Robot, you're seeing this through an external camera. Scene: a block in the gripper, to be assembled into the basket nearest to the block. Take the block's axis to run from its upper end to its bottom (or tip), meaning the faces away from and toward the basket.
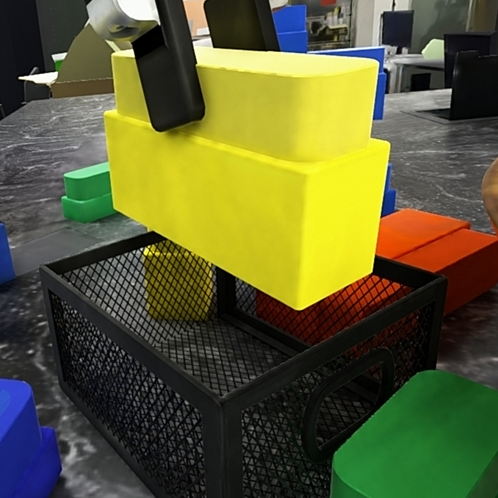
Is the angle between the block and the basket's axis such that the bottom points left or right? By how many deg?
Left, 1°
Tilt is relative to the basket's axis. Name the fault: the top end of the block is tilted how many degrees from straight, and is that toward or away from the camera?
5 degrees toward the camera
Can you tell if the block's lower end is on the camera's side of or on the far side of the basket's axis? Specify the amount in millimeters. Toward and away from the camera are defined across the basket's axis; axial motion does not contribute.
Camera's side, 5.9 mm
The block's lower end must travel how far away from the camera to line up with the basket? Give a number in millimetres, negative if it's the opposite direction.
+5.9
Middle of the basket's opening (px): (222, 271)
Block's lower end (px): (222, 234)
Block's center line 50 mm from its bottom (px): (220, 84)
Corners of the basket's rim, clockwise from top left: (43, 265), (223, 209), (441, 278), (221, 399)
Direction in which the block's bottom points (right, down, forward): [0.07, 0.89, 0.45]
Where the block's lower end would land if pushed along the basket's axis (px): (223, 278)
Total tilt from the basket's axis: 5°
